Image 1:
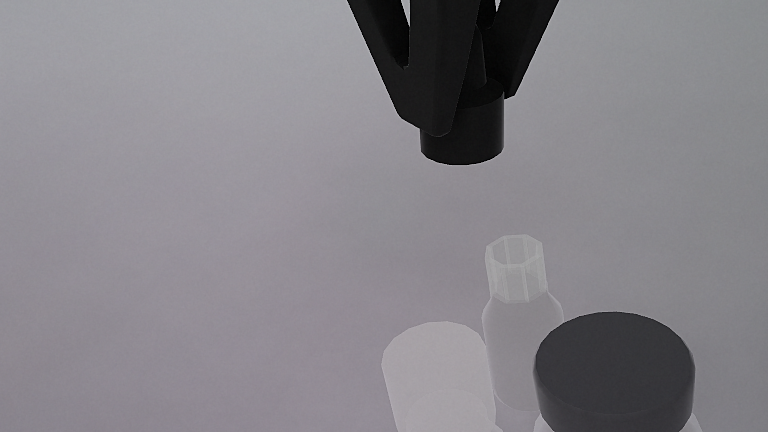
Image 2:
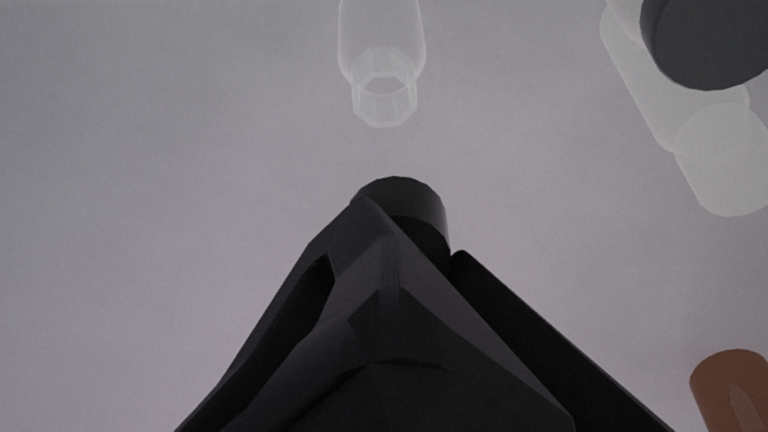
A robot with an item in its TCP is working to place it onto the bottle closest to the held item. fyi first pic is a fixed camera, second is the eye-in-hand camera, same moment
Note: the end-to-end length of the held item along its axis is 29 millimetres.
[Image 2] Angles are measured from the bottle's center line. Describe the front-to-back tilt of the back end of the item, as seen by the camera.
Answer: Leaning toward the camera
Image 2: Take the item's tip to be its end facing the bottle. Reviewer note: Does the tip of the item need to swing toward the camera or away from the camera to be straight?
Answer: The tip needs to swing 6° toward the camera.
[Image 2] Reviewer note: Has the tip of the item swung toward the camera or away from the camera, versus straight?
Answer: The tip has swung 6° away from the camera.
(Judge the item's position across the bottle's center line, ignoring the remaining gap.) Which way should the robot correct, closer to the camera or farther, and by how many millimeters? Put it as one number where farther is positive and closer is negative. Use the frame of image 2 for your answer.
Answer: -8.1 mm
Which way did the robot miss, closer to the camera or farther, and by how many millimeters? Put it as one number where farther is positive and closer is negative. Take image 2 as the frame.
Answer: +8.1 mm
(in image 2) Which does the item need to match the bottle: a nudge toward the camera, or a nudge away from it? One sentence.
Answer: It needs a nudge toward the camera.
